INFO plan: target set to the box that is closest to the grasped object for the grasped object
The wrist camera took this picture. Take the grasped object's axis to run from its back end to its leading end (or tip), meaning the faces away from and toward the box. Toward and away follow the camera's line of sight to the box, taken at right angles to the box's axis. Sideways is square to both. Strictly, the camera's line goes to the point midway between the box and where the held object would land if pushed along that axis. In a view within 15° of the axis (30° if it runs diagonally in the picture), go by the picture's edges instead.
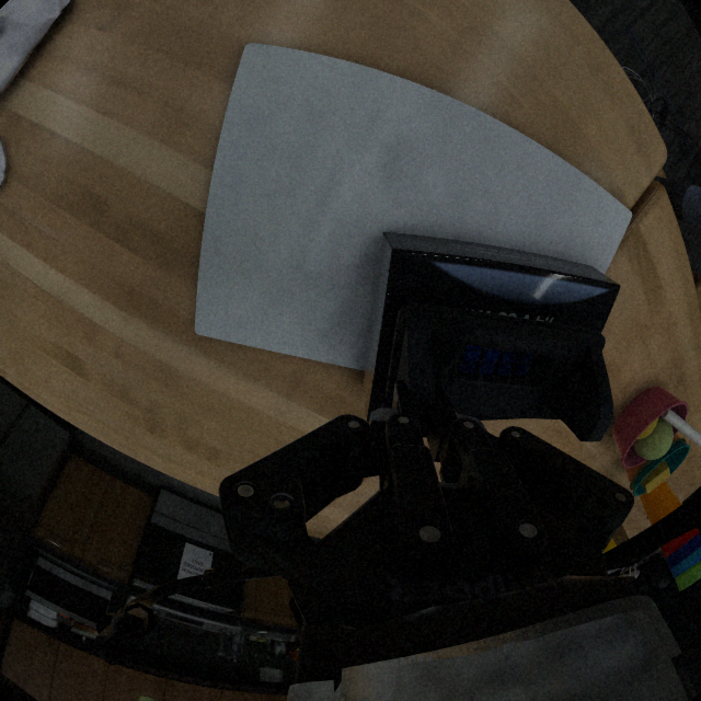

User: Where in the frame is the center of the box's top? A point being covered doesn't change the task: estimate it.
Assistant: (503, 355)

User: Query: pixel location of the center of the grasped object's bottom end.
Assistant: (499, 364)

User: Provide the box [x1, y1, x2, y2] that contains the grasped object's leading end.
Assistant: [382, 299, 604, 412]

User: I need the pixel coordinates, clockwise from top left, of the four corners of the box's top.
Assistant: (393, 250), (621, 286), (558, 417), (367, 423)

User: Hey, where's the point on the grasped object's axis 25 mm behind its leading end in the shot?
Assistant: (512, 390)

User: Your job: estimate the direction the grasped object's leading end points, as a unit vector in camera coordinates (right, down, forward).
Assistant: [0.07, -0.54, 0.84]

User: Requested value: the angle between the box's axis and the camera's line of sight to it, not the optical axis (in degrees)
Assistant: 45

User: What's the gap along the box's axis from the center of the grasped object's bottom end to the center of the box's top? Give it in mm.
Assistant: 18.9 mm

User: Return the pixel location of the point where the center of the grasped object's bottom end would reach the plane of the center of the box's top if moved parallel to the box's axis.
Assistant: (488, 347)

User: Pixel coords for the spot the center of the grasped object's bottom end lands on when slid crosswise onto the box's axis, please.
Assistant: (514, 373)

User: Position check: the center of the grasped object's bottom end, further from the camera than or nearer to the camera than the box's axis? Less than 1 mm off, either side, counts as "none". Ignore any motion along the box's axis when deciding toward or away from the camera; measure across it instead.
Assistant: nearer

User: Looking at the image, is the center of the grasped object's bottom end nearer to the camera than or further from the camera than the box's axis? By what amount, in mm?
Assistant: 14.2 mm nearer

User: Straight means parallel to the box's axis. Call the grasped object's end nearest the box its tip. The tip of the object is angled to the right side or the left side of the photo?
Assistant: It is angled to the right side.

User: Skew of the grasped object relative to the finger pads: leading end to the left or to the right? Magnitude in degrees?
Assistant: 0°

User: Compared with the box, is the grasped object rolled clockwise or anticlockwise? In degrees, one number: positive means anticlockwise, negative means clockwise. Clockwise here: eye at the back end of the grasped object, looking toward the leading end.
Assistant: 0

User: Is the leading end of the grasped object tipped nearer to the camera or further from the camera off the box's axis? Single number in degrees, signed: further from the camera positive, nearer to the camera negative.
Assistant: +6

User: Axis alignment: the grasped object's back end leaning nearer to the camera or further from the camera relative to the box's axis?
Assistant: nearer

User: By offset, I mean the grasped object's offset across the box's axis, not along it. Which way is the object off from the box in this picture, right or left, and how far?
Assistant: Left, 5.1 mm
